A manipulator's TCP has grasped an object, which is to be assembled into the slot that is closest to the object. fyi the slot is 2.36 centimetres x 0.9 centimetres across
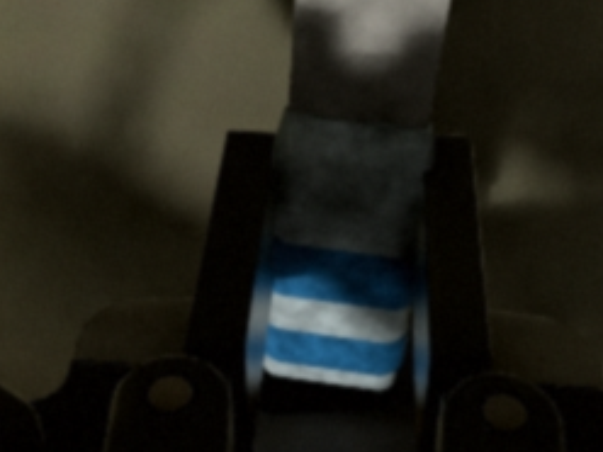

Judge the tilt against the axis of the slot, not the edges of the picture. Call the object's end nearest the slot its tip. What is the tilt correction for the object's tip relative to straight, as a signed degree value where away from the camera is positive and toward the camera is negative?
-3°
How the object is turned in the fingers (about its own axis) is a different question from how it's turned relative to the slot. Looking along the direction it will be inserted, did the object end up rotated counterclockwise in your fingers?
No
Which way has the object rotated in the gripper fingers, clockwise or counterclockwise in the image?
Clockwise
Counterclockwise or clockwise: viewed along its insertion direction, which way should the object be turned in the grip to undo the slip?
It should be turned counterclockwise in the grip.
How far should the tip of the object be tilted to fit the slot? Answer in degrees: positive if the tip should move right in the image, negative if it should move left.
+10°
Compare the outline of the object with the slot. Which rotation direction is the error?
Clockwise
